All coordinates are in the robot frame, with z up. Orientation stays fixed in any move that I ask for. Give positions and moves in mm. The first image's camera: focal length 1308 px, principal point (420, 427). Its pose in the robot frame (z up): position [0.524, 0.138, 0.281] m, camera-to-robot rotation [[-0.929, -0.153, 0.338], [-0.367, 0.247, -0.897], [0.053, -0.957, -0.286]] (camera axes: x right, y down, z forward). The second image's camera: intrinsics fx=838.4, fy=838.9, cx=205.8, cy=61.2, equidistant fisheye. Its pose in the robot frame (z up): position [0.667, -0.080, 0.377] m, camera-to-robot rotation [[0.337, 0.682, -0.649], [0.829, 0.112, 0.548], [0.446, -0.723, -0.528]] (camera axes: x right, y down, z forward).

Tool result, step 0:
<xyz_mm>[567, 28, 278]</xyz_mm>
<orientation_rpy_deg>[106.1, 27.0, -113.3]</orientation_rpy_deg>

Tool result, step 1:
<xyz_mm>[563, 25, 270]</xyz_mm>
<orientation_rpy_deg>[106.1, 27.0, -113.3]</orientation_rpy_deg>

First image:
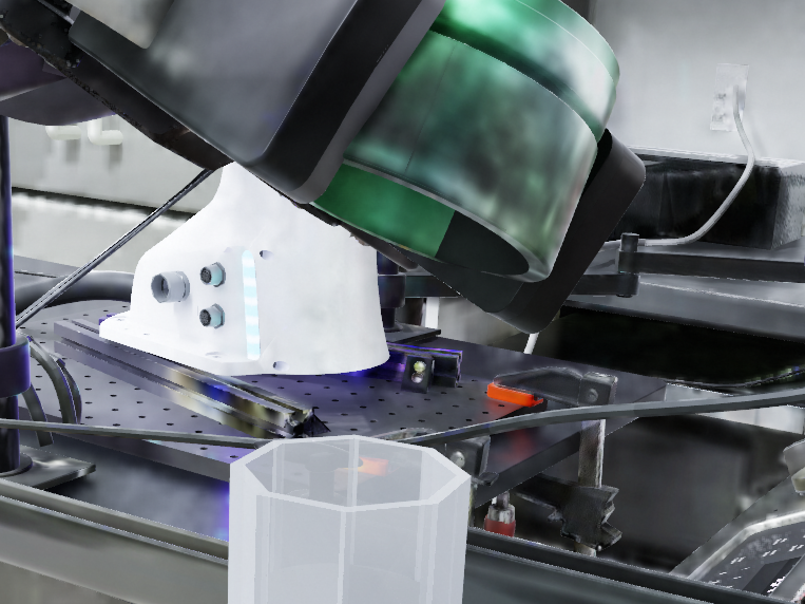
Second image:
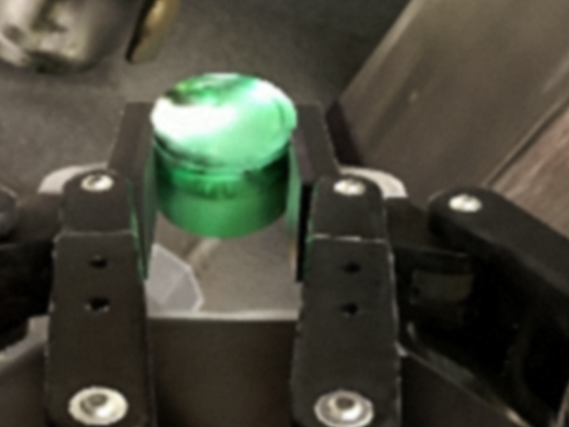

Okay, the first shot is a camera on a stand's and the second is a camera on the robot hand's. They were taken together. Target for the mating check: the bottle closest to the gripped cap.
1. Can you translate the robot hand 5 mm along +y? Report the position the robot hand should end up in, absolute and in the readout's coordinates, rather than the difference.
[563, 30, 270]

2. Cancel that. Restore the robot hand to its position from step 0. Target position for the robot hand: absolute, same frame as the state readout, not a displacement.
[567, 28, 278]

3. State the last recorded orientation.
[106.1, 27.0, -113.3]
